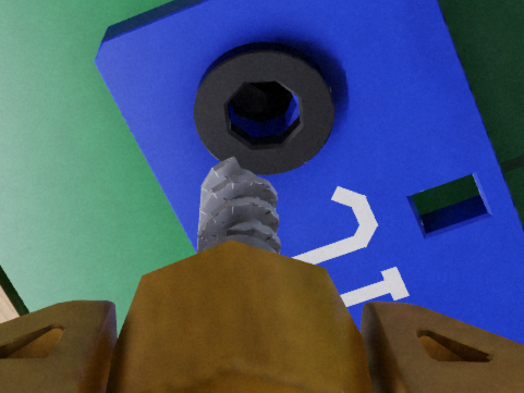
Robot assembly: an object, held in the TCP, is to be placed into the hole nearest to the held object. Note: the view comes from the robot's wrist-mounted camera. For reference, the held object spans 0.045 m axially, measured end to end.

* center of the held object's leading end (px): (238, 186)
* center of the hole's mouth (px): (263, 115)
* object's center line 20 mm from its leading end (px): (238, 286)
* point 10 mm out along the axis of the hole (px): (264, 145)
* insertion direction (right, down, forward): [0.01, -0.34, 0.94]
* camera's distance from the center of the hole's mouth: 14.6 cm
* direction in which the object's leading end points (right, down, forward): [0.00, -0.35, 0.94]
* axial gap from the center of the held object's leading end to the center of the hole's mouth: 29.2 mm
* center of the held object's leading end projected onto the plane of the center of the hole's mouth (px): (241, 88)
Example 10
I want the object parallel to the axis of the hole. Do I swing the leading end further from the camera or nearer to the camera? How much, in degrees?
1° further
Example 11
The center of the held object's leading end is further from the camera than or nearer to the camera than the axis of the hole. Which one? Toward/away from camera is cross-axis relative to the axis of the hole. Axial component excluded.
nearer
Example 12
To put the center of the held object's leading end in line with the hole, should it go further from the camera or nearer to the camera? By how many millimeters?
5.0 mm further
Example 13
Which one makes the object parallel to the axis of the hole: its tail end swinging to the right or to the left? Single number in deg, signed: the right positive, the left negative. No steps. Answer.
-1
